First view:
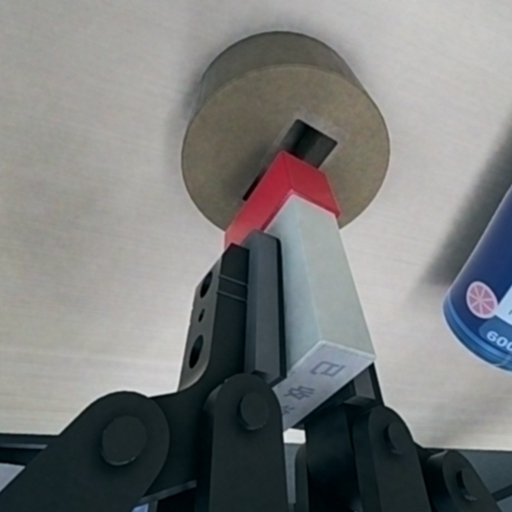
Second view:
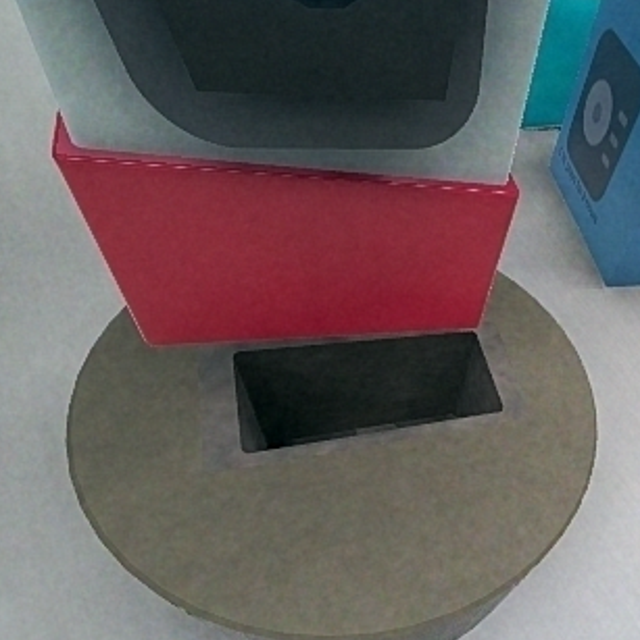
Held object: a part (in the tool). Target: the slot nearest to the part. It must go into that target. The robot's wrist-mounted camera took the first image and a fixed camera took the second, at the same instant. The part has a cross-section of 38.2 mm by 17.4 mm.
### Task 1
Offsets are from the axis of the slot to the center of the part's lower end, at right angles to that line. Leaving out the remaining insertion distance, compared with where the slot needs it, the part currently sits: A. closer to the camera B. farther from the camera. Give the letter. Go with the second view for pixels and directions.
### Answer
B

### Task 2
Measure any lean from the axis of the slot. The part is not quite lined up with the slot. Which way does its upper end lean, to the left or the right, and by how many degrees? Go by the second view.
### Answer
To the right, 2°

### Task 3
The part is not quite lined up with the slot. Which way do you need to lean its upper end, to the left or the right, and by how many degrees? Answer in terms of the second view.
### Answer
To the left, 2°

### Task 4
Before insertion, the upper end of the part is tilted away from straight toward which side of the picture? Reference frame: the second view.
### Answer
Right

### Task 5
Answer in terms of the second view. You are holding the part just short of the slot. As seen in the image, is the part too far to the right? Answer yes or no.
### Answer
No

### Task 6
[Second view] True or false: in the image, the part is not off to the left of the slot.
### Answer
False

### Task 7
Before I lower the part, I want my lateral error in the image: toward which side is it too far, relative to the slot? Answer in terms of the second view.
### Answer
The left.
